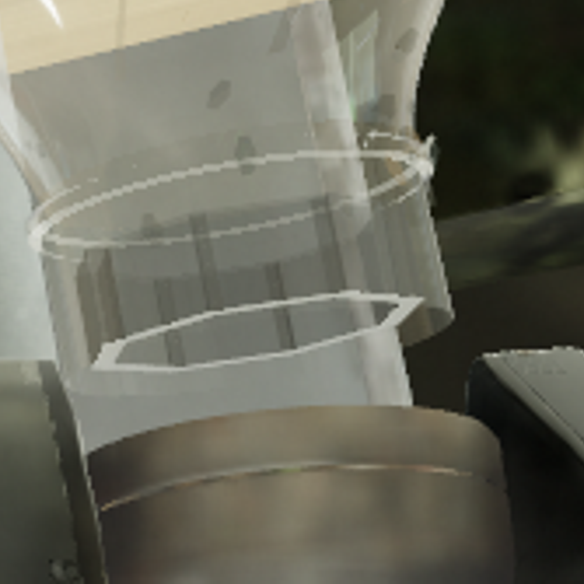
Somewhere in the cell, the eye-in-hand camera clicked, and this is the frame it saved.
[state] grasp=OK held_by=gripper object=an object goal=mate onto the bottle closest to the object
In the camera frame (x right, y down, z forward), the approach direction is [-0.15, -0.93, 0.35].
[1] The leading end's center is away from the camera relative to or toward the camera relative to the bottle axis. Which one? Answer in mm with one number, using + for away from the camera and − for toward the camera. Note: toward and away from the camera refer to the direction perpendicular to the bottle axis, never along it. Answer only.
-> 1.5

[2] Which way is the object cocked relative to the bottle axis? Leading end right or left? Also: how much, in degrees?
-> 4° right

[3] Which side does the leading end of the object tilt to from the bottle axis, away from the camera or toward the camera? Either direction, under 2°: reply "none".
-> Away

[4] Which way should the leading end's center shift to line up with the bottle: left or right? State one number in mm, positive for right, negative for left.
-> 0.1

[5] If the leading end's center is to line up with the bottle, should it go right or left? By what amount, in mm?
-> 0.1 mm right
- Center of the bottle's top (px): (254, 334)
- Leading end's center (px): (279, 458)
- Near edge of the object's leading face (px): (270, 407)
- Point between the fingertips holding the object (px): (260, 493)
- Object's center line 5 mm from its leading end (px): (289, 541)
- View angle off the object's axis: 77°
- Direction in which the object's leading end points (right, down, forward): [-0.06, -0.90, 0.43]
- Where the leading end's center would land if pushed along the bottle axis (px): (254, 338)
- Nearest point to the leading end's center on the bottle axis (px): (279, 455)
